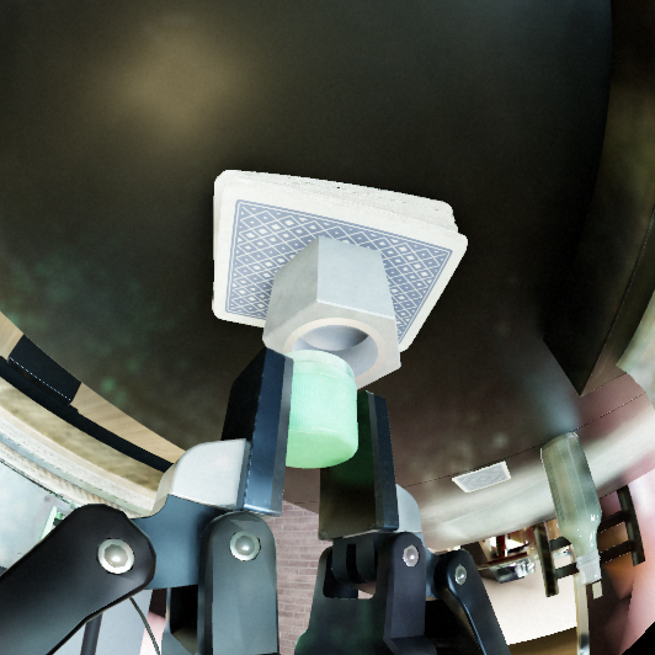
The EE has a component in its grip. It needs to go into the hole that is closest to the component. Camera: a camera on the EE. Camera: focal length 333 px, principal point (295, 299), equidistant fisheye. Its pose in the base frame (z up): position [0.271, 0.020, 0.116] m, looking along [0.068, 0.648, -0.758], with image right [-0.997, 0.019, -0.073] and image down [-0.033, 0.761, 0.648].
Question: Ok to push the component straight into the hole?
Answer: No. Shift the component 7 mm right and 3 mm away from the camera. Then push it straight in.

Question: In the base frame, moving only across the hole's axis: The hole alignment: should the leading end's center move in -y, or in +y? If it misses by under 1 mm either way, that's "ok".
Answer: +y

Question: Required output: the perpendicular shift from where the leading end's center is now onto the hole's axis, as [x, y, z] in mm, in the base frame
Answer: [-7.5, 2.7, 0.0]

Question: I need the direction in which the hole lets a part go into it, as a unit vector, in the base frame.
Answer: [0.00, 0.00, -1.00]

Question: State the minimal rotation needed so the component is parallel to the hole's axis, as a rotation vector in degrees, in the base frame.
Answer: [0, 1, 0]
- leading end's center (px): (309, 378)
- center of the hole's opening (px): (334, 355)
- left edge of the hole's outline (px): (291, 354)
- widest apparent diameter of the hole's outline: 87 px
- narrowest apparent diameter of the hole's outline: 56 px
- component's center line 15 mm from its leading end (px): (306, 425)
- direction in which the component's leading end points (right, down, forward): [0.06, -0.65, 0.76]
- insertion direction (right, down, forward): [0.07, -0.65, 0.76]
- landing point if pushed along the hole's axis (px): (310, 348)
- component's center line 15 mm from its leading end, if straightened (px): (306, 425)
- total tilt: 1 degree
